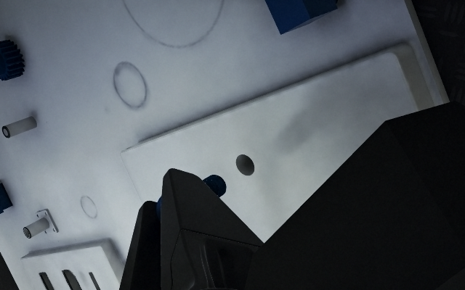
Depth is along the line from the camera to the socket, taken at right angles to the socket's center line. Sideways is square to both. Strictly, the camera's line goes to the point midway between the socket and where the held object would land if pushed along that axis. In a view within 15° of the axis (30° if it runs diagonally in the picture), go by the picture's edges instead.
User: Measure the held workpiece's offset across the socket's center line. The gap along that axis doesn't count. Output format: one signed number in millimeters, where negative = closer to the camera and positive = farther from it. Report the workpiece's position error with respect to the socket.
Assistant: -9.8

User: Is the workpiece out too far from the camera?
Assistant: No

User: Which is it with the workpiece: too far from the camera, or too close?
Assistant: Too close to the camera, 9.8 mm.

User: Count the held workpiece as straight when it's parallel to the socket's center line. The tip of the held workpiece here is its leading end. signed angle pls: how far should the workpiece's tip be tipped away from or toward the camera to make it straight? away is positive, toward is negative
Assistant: -14.3°
